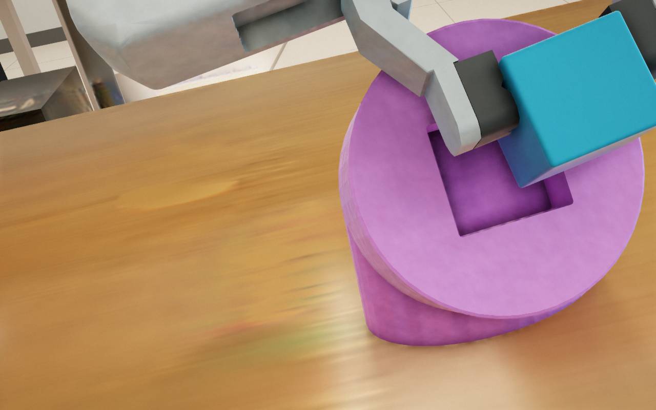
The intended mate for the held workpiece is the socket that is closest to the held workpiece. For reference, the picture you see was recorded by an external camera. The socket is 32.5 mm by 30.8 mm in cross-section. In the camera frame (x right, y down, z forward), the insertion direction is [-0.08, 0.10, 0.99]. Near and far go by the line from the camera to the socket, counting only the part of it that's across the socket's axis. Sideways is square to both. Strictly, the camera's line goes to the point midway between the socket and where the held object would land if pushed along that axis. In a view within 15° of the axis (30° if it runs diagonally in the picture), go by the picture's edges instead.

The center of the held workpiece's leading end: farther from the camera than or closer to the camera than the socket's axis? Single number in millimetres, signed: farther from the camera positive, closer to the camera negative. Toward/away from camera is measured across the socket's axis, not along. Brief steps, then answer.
Leading end at (548, 121), socket at (500, 165)
Gap along the axis ≈ 5.0 mm
Pushed straight in, it lands at (540, 125)
Its miss has a component of 54.2 px farther from the camera
Scale that way ≈ 3.6 px/mm
Offset = 54.2 / 3.6 = 15.1 mm
Answer: 15.1
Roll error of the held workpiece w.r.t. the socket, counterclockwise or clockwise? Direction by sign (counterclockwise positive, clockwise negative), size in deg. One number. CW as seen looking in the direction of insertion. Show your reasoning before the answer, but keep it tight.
Across its leading end, its midline runs from (526, 75) to (570, 168)
Matched to the socket, that would run from (531, 73) to (565, 170)
So it's rolled about 6° counterclockwise
Answer: 6
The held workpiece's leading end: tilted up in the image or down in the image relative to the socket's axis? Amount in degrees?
Down, 5°
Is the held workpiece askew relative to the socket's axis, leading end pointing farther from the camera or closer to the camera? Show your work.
Leading end at (548, 121)
20 mm back along its center line: (573, 98)
If it were straight, that would be at (583, 102)
The difference has a component of 6.8 px closer to the camera
At about 4.1 px/mm, that's 6.8 / 4.1 = 1.7 mm
Its rear end leans asin(1.7 / 20) = 5° that way, so its leading end points farther from the camera
Answer: Farther
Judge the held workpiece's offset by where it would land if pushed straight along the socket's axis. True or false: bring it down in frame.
True
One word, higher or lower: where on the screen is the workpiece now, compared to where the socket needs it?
higher
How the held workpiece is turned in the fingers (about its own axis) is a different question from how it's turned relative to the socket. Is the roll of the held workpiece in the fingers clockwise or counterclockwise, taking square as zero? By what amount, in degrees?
Counterclockwise, 1°
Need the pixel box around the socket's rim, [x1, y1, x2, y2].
[425, 94, 574, 238]
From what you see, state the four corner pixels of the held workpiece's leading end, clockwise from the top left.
(476, 95), (576, 54), (621, 147), (519, 189)
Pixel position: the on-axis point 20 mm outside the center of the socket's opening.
(528, 151)
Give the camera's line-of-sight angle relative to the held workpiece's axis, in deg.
22°
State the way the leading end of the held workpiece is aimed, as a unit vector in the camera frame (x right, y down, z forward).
[0.03, 0.14, 0.99]
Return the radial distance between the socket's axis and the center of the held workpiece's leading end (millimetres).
15.7 mm
